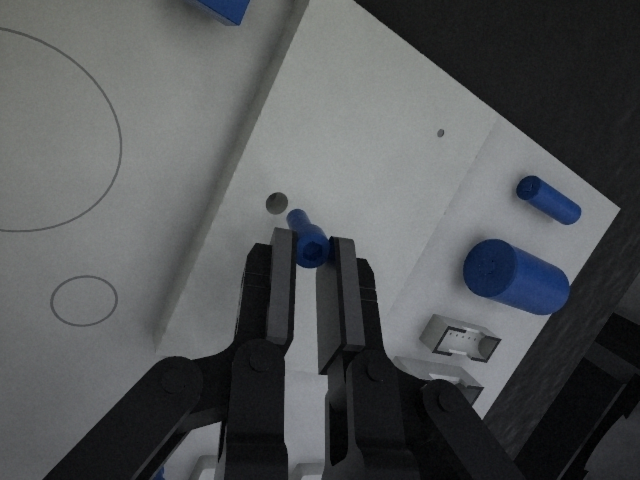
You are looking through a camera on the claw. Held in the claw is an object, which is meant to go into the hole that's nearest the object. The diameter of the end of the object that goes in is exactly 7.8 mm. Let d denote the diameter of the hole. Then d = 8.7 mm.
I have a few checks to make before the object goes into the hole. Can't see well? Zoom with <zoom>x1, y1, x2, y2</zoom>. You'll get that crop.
<zoom>240, 180, 350, 290</zoom>
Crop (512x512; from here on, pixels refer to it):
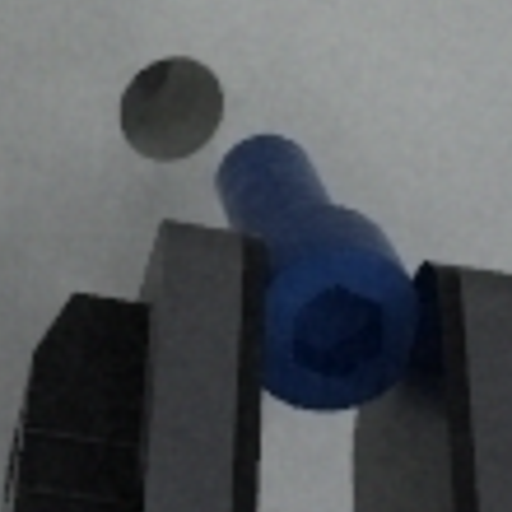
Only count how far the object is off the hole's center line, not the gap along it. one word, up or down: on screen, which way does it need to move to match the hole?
up
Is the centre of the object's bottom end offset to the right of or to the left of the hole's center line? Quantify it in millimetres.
Right, 2.9 mm
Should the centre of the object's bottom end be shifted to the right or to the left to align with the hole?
Left
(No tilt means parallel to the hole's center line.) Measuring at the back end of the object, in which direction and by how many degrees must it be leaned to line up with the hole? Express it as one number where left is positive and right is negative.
-12°
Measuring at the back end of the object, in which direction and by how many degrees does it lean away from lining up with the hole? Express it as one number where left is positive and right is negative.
+12°
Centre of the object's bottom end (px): x=263, y=177
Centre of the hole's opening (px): x=172, y=110
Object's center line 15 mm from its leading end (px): x=301, y=259
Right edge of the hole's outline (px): x=222, y=102
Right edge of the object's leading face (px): x=312, y=173
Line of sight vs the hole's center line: 29°
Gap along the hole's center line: 12.5 mm
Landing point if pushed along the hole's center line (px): x=205, y=123
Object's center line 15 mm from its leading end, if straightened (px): x=343, y=253
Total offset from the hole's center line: 3.3 mm
